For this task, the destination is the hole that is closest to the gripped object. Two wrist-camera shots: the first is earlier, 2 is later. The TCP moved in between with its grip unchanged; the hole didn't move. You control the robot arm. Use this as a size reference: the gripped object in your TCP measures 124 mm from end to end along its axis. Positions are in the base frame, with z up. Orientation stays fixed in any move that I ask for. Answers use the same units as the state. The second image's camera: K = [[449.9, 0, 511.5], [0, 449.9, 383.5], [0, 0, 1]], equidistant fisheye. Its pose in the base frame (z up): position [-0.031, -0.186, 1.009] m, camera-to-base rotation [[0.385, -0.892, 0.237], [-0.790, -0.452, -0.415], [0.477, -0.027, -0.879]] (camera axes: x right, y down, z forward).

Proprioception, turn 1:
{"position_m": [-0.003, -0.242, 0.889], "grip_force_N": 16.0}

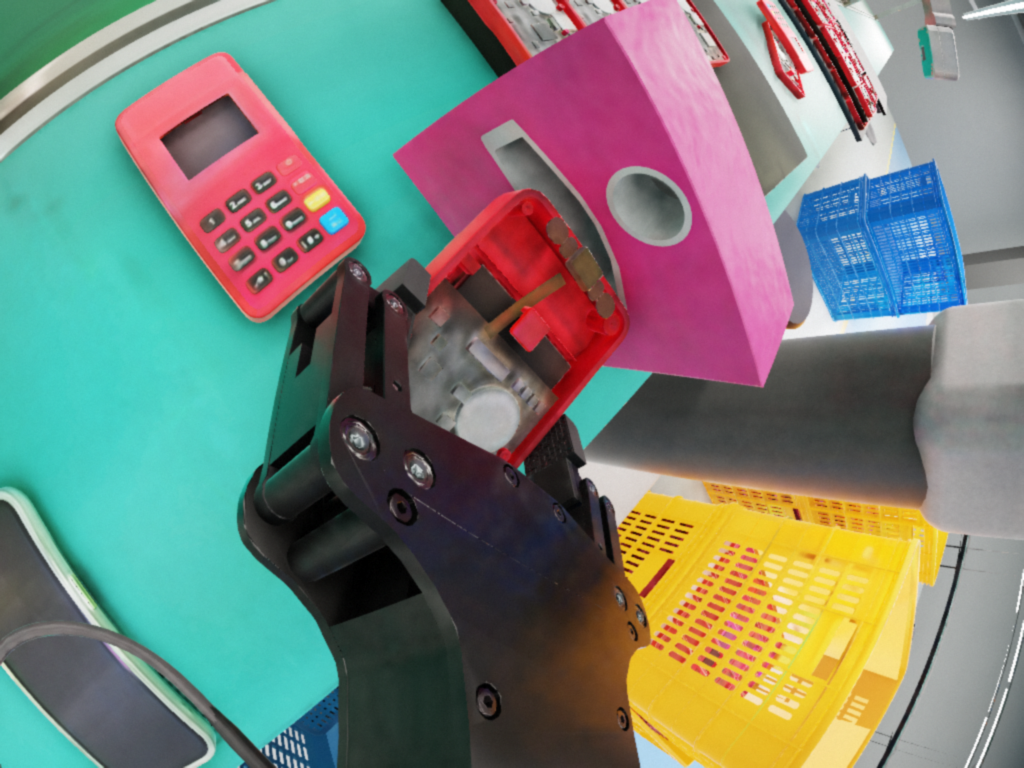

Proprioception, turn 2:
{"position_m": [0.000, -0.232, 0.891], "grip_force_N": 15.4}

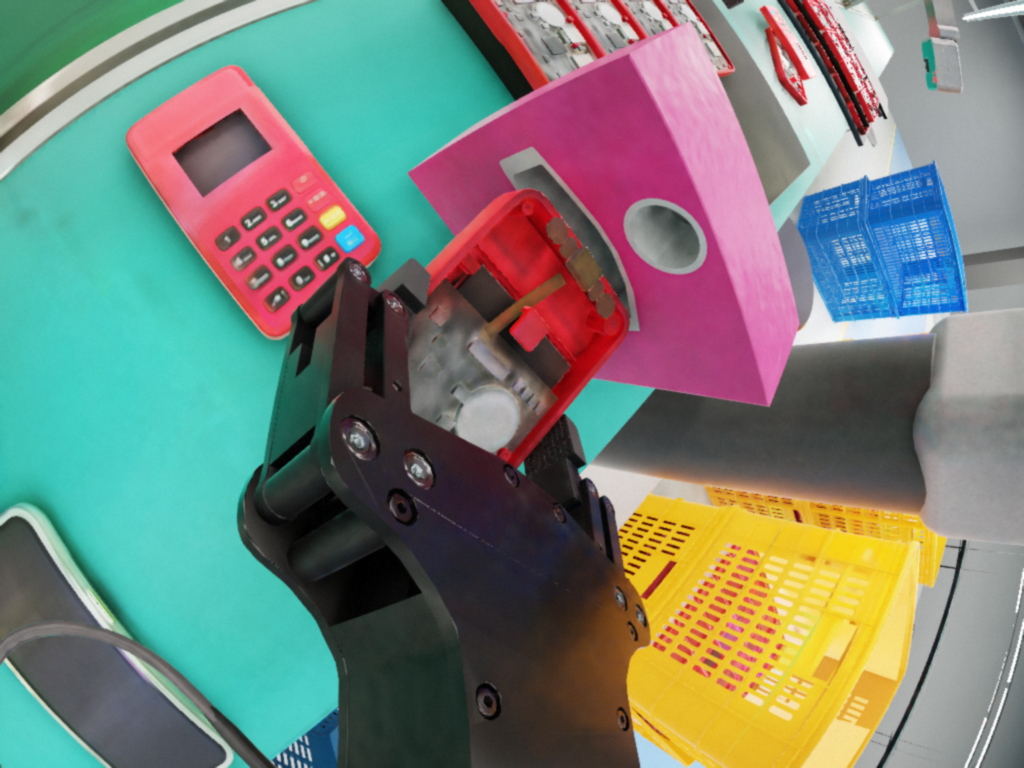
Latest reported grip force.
15.4 N
